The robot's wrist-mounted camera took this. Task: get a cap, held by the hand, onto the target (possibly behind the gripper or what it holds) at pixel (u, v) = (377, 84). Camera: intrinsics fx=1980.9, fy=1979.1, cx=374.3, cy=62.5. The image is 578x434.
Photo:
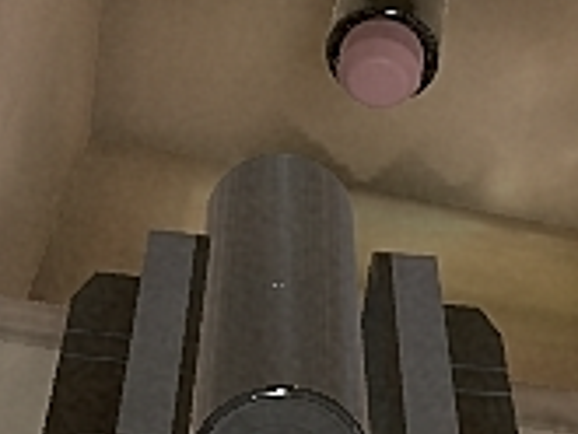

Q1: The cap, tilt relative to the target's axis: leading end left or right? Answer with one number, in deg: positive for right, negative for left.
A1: -6
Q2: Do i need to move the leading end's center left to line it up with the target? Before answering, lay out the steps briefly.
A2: Leading end at [279, 220], target at [377, 84]
Gap along the axis ≈ 28.2 mm
Pushed straight on, it lands at [308, 92]
Its miss has a component of 66.3 px left
Scale that way ≈ 7.32 px/mm
Offset = 66.3 / 7.32 = 9.1 mm
So: no
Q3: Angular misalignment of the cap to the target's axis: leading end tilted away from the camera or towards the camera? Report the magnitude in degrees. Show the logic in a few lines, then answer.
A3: If it were straight, the cap would be seen about 40° from end-on
It's seen about 26° from end-on
Its rear end leans 40 - 26 = 14° towards the camera, so its leading end points away from the camera
So: 14 degrees away
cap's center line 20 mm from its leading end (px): [279, 295]
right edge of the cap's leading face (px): [352, 231]
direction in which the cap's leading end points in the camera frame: [-0.05, -0.36, 0.93]
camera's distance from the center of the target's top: 27.0 cm
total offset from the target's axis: 9.7 mm
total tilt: 15 degrees
